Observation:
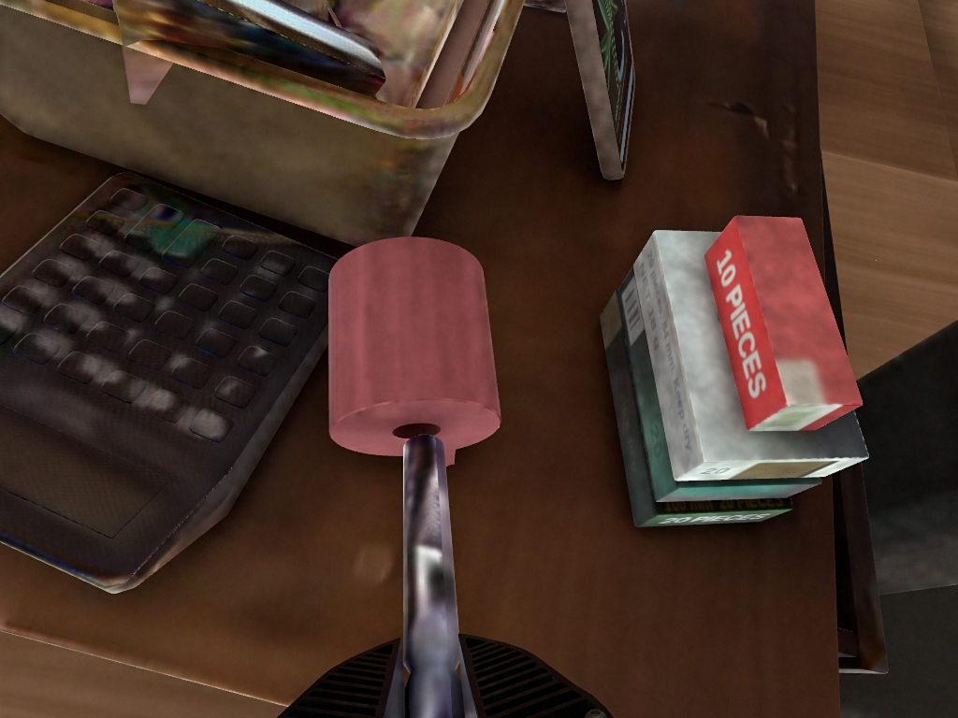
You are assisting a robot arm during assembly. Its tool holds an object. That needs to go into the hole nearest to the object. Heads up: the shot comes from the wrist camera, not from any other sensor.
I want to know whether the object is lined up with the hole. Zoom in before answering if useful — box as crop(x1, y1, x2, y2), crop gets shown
crop(280, 310, 520, 550)
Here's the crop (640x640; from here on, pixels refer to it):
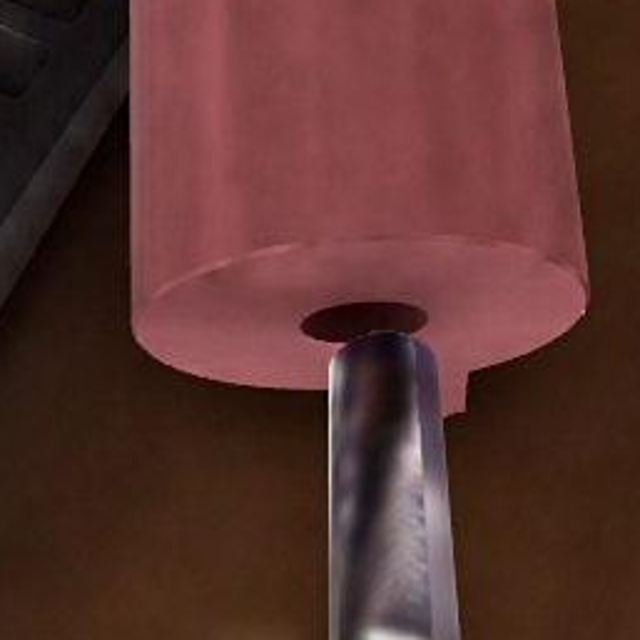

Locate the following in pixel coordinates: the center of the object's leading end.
(383, 351)

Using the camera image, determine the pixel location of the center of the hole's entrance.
(364, 323)

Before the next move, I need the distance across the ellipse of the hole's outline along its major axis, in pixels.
129

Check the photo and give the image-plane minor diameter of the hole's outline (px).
41

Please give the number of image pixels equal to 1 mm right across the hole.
8.2

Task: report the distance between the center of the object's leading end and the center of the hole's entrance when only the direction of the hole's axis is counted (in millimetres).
4.4

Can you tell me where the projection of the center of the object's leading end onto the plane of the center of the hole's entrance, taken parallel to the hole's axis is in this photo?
(380, 317)

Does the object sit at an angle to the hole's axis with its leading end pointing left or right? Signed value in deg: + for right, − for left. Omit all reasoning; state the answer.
1.3

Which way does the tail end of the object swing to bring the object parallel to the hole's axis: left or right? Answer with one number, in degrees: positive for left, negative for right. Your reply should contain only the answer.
-1.3

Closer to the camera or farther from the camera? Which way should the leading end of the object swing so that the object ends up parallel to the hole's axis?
closer

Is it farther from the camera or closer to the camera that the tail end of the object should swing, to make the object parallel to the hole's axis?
farther

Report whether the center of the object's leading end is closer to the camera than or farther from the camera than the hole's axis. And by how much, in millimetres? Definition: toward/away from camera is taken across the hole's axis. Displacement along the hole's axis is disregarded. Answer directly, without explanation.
1.8 mm closer

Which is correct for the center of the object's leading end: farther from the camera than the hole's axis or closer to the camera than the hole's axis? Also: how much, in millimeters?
1.8 mm closer
